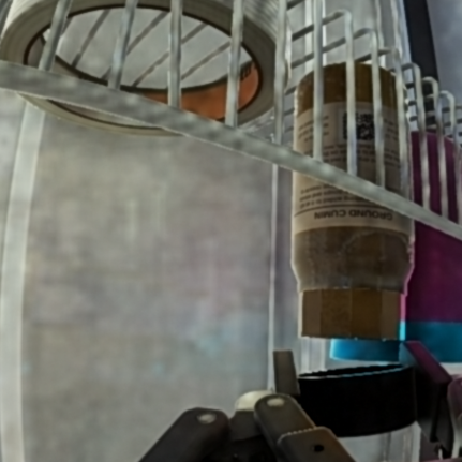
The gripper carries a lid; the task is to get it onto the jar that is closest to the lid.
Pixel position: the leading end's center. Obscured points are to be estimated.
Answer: (352, 370)

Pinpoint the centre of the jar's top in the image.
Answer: (351, 339)

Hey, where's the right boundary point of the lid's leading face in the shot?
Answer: (413, 364)

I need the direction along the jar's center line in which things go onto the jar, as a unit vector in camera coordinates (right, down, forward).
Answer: [0.03, -1.00, 0.02]

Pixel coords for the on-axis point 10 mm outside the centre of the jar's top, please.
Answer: (350, 367)

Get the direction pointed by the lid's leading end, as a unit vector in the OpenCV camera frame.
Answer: [-0.09, -0.99, 0.04]

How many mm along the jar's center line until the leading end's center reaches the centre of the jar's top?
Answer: 11.0 mm

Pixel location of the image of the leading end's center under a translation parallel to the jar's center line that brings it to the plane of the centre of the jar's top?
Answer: (353, 339)

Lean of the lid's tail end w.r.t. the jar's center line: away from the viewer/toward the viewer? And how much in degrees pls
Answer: Toward, 0.2 degrees

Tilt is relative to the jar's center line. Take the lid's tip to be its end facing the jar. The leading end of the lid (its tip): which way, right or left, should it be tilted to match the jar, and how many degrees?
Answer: Right, 7.4°

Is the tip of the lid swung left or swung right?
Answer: It's swung left.

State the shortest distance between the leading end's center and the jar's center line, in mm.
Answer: 2.1 mm

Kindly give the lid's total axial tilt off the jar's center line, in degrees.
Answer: 7.4 degrees
